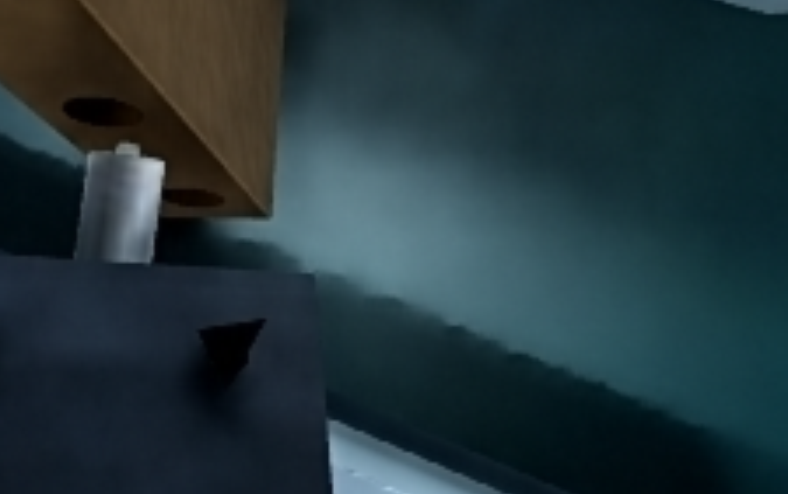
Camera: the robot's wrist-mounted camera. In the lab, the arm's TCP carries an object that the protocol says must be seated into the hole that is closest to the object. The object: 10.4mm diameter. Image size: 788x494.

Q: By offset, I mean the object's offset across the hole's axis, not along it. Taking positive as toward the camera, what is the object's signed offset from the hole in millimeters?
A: -4 mm
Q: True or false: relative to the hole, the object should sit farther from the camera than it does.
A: False
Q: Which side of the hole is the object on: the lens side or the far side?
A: the far side
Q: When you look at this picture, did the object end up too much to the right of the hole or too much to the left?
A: right
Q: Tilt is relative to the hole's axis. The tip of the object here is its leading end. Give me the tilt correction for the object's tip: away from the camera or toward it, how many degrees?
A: Away from the camera, 14.5°
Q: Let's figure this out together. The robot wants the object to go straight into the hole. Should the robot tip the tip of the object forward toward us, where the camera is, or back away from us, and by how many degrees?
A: Back away from us, 14.5 degrees.
